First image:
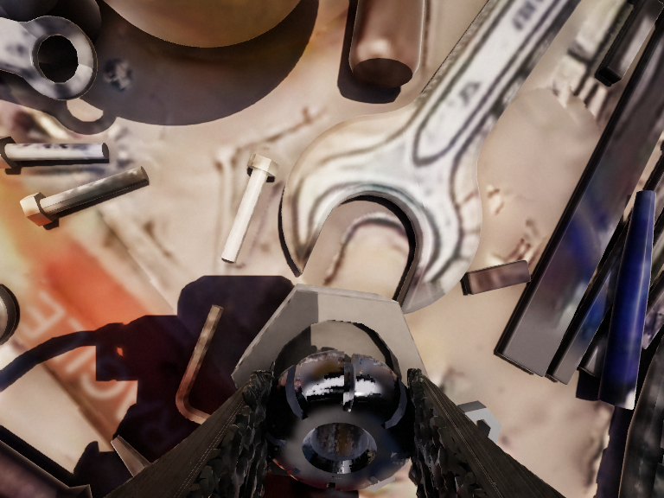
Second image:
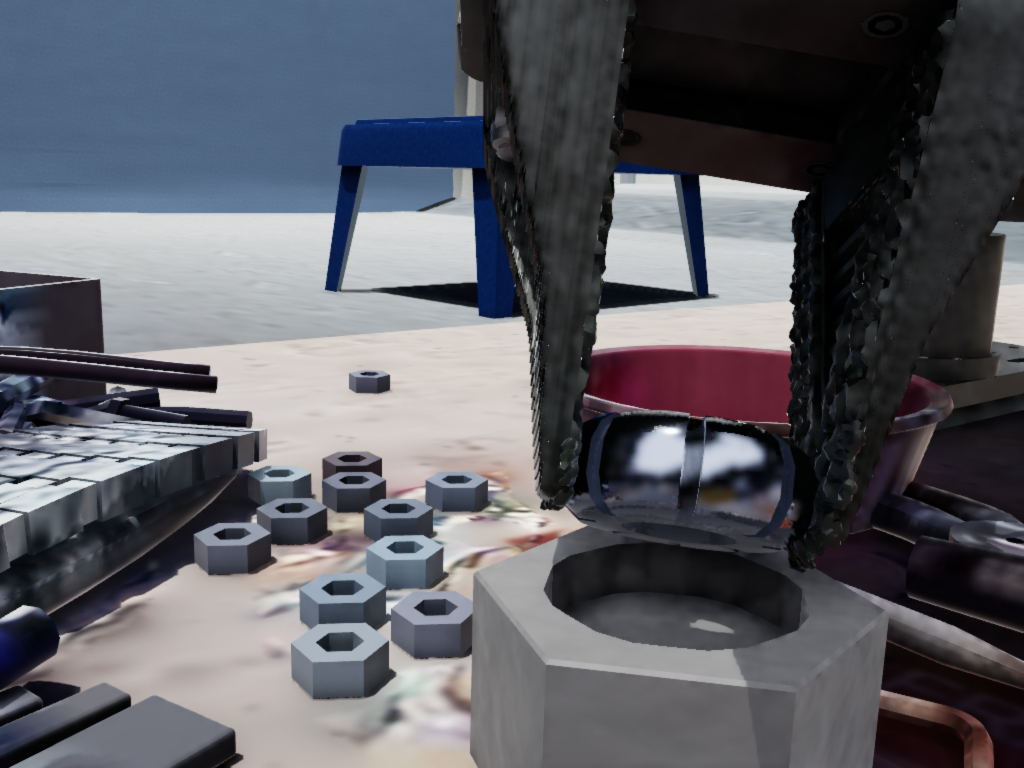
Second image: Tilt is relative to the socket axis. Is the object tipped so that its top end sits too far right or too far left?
right
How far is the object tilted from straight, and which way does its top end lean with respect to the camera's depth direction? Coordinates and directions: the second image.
27 degrees, top end away from the camera
